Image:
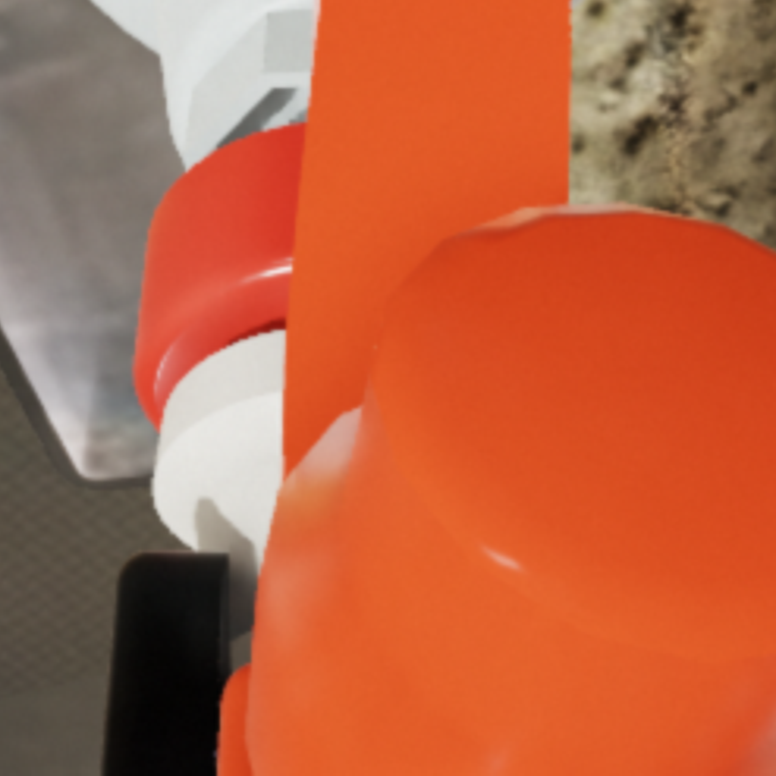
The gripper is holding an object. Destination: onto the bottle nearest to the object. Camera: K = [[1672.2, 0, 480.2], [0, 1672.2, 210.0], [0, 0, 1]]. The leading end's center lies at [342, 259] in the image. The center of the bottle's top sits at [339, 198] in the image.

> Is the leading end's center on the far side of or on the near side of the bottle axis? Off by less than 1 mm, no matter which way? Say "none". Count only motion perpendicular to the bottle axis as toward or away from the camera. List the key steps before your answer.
Leading end at [342, 259], bottle at [339, 198]
Gap along the axis ≈ 5.2 mm
Pushed straight on, it lands at [342, 224]
Its miss has a component of 26.6 px to the far side
Scale that way ≈ 9.4 px/mm
Offset = 26.6 / 9.4 = 2.8 mm
So: Far side
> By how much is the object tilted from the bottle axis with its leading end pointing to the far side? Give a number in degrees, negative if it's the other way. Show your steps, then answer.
If it were straight, the object would be seen about 36° from end-on
It's seen about 48° from end-on
Its tail end leans 48 - 36 = 12° to the far side, so its leading end points to the near side
So: -12
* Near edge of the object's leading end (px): [342, 119]
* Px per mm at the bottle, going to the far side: 9.5
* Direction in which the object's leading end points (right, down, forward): [-0.06, -0.73, 0.69]
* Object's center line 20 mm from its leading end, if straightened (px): [343, 416]
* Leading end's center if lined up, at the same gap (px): [339, 232]
